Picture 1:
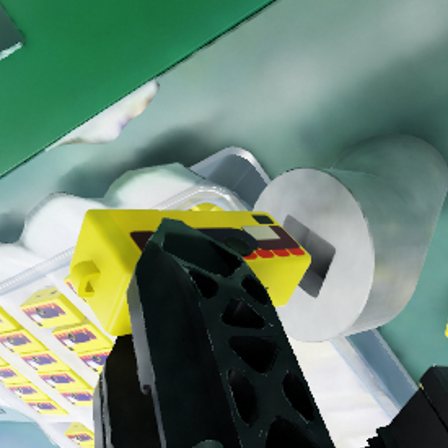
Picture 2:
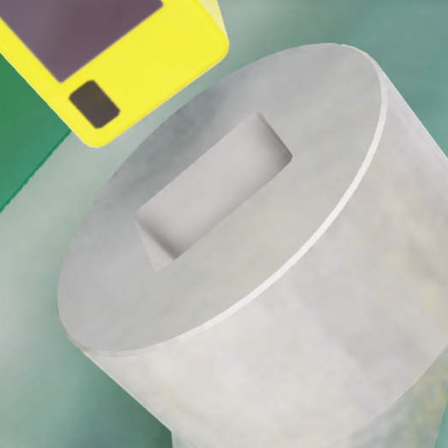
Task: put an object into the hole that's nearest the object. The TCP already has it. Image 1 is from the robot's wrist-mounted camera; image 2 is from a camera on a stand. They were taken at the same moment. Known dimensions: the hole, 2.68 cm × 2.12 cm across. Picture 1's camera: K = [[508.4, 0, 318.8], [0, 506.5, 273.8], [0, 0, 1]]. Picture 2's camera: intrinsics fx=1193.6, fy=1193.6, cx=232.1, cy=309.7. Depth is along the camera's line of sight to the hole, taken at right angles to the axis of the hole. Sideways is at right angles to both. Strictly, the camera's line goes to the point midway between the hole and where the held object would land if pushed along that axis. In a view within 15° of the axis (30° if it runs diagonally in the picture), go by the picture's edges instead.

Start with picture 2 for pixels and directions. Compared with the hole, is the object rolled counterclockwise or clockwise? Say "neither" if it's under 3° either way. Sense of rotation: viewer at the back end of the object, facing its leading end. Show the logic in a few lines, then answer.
Across its leading end, its midline runs from [94, 126] to [228, 27]
Matched to the hole, that would run from [95, 131] to [226, 22]
So it's rolled about 9° clockwise
Answer: Clockwise
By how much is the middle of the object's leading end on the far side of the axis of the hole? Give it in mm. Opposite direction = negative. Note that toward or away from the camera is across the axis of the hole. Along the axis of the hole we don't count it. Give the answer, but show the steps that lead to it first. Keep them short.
Picture 2: leading end at [159, 77], hole at [209, 188]
Picture 1: leading end at [278, 257], hole at [301, 256]
Let g be the gap along the axis, d the offset away from picture 2's camera, and s the offset to the right in picture 2
s ≈ 5.7 mm
In picture 2 it looks 17.0 mm out along the axis: 0.89 g + 0.45 d - 0.01 s = 17.0
In picture 1 it looks -0.1 mm across the axis (down is positive): -0.88 d + 0.48 s = -0.1
Solving: g = 17.5 mm, d = 3.2 mm
Answer: +3.2
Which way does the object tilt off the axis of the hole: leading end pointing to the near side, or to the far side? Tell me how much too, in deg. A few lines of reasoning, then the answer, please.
Leading end at [159, 77]
10 mm back along its center line: [117, 27]
If it were straight, that would be at [116, 28]
The difference has a component of 0.3 px to the far side
At about 2.27 px/mm, that's 0.3 / 2.27 = 0.1 mm
Its back end leans asin(0.1 / 10) = 1° that way, so its leading end points to the near side
Answer: 1° to the near side
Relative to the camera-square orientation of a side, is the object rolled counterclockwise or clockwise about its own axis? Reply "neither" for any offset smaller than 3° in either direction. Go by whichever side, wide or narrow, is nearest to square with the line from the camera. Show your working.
Across its leading end, its midline runs from [94, 126] to [228, 27]
Square to the camera, that would run from [95, 133] to [224, 21]
So it's rolled about 12° clockwise
Answer: Clockwise
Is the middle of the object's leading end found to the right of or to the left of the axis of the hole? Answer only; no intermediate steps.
Right
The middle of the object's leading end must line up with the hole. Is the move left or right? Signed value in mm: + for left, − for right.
+5.7
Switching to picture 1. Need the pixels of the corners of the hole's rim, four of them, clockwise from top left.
[287, 212], [337, 248], [316, 300], [269, 262]
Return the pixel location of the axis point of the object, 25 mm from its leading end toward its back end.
[216, 262]
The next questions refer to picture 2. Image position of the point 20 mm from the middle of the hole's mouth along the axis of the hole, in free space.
[126, 98]
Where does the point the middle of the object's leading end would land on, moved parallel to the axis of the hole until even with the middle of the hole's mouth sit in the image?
[230, 157]
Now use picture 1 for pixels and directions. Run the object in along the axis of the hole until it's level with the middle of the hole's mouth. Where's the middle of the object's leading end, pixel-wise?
[314, 254]
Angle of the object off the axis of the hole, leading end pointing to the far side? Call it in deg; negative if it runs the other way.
+1
